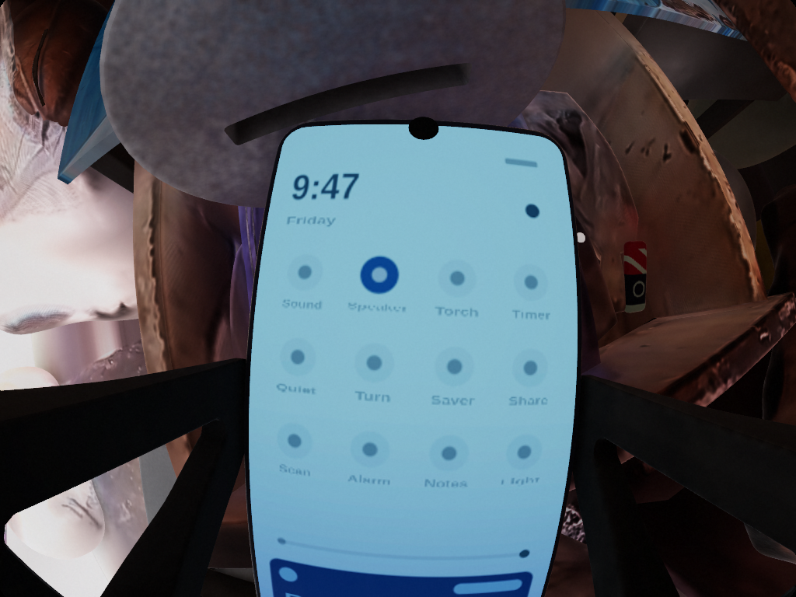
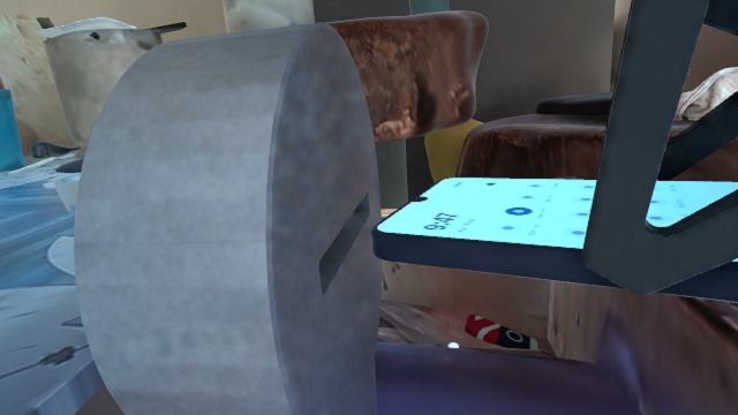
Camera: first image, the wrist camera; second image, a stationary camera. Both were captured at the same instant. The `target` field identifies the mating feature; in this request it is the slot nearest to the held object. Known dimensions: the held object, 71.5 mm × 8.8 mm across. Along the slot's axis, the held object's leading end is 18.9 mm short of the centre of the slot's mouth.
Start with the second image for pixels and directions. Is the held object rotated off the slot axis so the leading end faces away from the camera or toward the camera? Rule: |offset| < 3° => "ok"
away
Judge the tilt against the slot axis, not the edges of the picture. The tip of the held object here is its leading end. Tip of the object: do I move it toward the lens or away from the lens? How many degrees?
Toward the lens, 18°
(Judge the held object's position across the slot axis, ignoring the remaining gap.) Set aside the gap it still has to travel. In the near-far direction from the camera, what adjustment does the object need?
Move it nearer the camera.
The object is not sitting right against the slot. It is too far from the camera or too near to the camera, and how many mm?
Too far from the camera, by 14.3 mm.
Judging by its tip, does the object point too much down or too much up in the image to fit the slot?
up
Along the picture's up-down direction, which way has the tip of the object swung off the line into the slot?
Upward
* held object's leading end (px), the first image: [423, 127]
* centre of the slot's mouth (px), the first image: [348, 96]
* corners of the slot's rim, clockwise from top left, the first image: [222, 128], [472, 61], [468, 84], [236, 146]
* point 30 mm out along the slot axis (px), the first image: [373, 183]
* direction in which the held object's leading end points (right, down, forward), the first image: [0.05, -0.99, 0.16]
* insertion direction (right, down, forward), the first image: [-0.26, -0.95, 0.15]
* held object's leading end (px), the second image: [409, 210]
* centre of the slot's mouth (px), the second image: [350, 232]
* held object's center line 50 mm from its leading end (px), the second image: [558, 218]
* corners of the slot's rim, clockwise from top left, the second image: [367, 191], [370, 214], [322, 296], [318, 262]
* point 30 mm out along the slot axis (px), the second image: [439, 230]
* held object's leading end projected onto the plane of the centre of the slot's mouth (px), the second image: [358, 212]
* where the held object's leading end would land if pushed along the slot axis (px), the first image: [403, 78]
